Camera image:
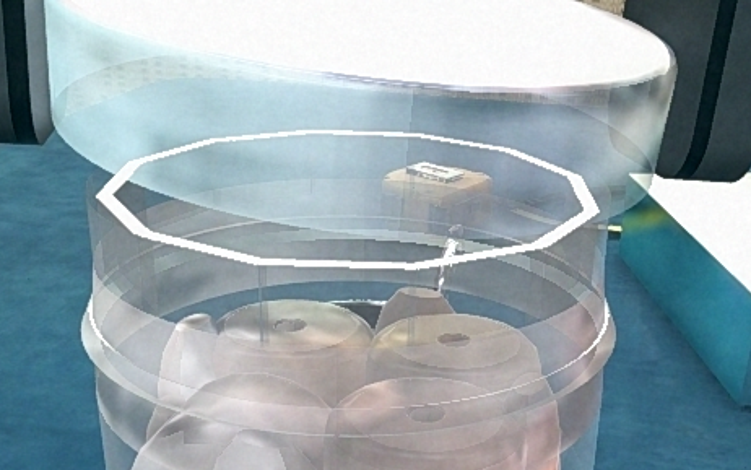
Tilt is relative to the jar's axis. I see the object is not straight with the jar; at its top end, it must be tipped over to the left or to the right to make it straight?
It must be tipped to the left.
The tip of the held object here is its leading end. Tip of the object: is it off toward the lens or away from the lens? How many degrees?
Away from the lens, 3°
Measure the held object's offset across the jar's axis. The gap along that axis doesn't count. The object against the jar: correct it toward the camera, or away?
away
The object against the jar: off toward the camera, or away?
toward the camera
